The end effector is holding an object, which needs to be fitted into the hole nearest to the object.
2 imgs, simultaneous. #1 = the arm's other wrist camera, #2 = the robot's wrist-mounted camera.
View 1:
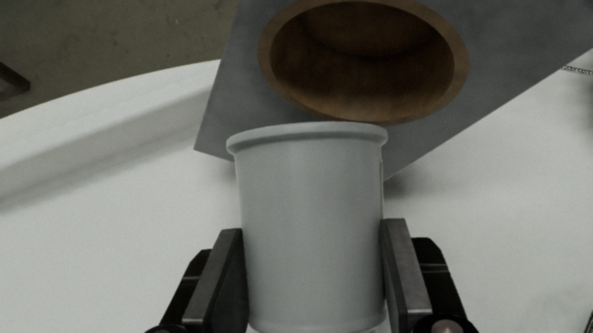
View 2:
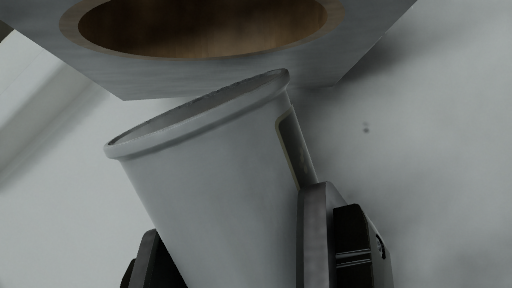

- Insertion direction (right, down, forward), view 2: [-0.07, -1.00, 0.06]
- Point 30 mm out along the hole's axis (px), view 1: [343, 173]
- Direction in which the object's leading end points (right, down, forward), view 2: [-0.38, -0.91, -0.19]
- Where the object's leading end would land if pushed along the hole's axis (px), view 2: [191, 55]
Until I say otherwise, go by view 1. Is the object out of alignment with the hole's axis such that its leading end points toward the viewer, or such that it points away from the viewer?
Toward
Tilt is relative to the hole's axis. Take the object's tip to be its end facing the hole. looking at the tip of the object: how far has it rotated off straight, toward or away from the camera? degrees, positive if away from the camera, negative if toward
-19°
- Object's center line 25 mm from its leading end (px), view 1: [311, 224]
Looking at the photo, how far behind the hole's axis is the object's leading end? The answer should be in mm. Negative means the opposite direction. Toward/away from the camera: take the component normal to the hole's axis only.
18.7
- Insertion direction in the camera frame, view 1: [0.18, -0.89, 0.42]
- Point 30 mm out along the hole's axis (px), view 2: [215, 181]
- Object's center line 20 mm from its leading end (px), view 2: [228, 181]
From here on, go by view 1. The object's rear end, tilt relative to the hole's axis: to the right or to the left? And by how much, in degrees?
13 degrees right
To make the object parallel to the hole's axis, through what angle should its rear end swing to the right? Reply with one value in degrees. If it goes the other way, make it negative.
-13
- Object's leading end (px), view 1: [306, 138]
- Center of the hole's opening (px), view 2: [205, 29]
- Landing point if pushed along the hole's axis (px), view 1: [313, 104]
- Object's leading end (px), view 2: [195, 105]
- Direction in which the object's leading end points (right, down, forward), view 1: [-0.06, -0.99, 0.11]
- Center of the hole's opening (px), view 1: [358, 72]
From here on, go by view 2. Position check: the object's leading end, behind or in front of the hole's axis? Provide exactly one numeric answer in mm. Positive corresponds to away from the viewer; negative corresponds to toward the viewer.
21.5
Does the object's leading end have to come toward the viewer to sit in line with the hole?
Yes
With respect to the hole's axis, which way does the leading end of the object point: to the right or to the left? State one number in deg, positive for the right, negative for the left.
-20
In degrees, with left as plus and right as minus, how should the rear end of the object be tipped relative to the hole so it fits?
+20°
